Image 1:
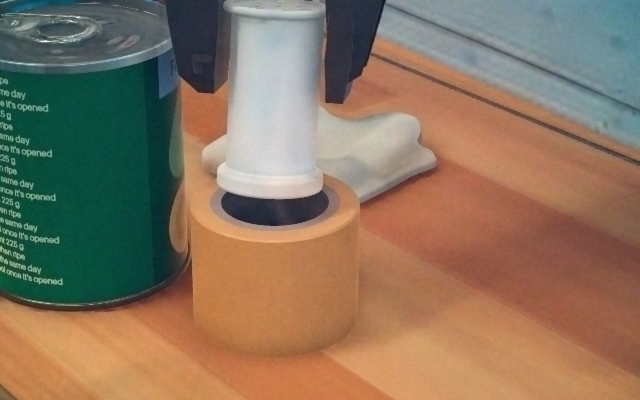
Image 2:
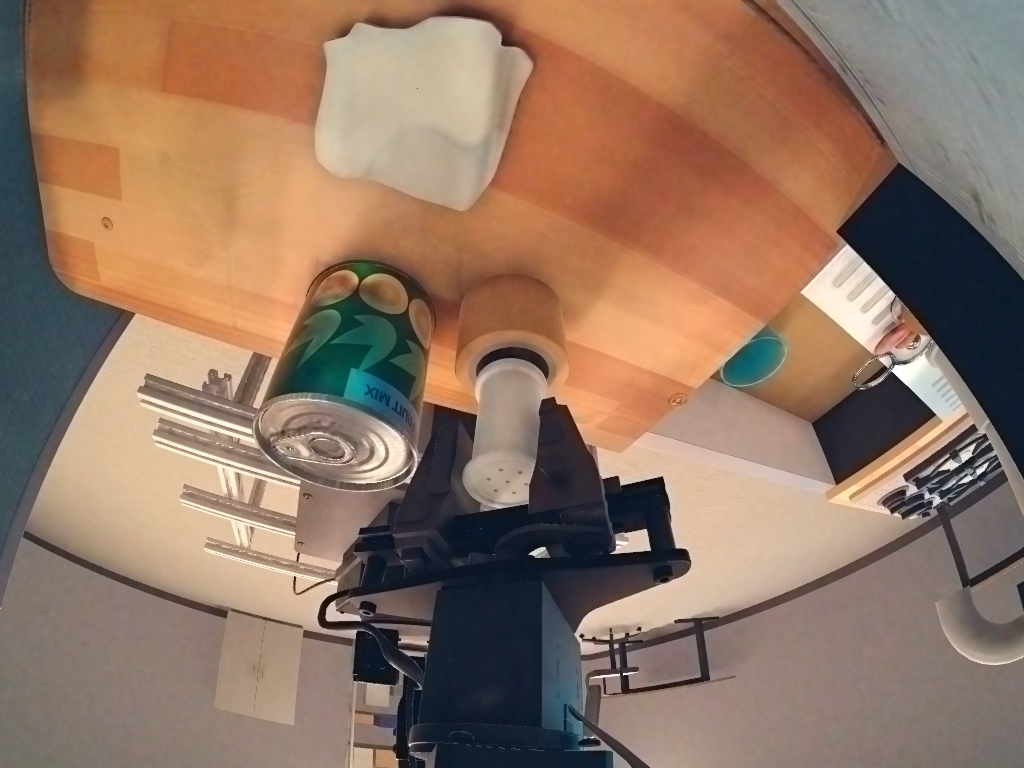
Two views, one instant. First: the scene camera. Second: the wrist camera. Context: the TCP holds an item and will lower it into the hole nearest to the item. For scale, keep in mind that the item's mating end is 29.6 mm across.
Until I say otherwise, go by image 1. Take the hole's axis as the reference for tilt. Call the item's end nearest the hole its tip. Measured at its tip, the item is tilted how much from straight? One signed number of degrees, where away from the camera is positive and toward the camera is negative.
-11°
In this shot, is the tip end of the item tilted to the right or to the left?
It's tilted to the left.
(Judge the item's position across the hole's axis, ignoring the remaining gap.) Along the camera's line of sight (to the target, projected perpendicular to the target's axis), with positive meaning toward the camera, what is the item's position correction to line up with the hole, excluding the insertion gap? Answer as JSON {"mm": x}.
{"mm": -1.8}
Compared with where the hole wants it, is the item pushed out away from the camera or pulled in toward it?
Pulled in
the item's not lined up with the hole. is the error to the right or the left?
to the left
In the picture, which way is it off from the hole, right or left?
left
